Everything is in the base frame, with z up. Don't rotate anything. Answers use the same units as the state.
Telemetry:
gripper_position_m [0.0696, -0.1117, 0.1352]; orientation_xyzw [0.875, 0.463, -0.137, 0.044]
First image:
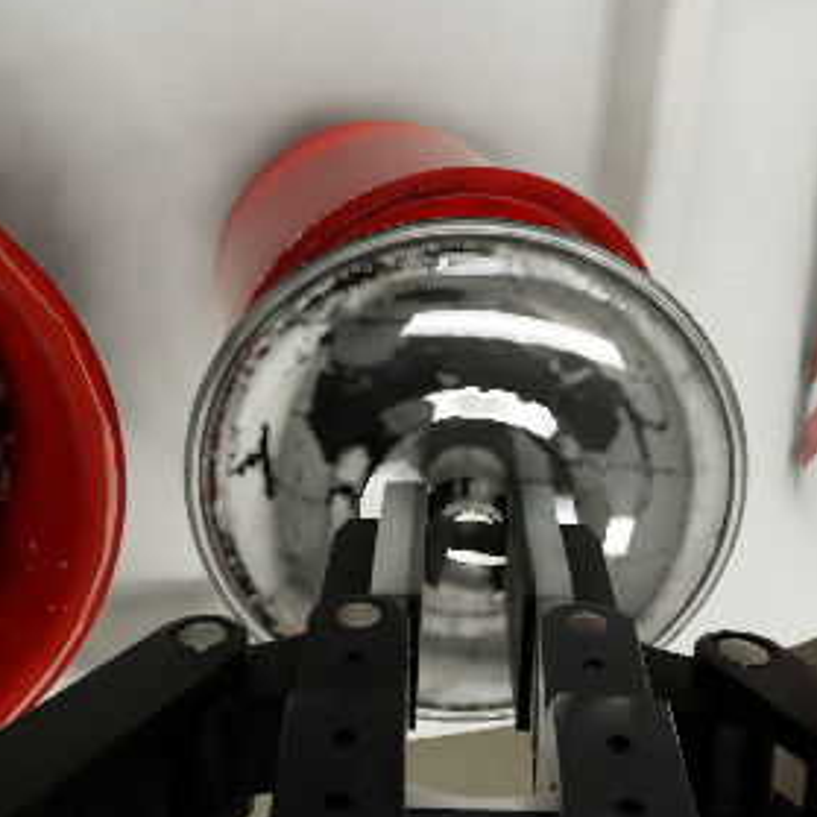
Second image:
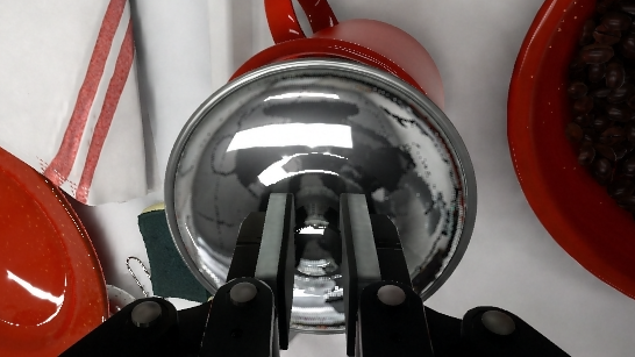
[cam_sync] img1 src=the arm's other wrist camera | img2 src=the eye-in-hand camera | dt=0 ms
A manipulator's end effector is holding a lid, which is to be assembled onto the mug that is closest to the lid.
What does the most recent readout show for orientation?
[0.875, 0.463, -0.137, 0.044]
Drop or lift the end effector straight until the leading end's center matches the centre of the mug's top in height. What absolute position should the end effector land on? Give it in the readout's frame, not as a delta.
[0.0696, -0.1117, 0.1012]
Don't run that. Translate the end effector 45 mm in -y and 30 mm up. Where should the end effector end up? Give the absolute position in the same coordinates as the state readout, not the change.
[0.0696, -0.1567, 0.1652]
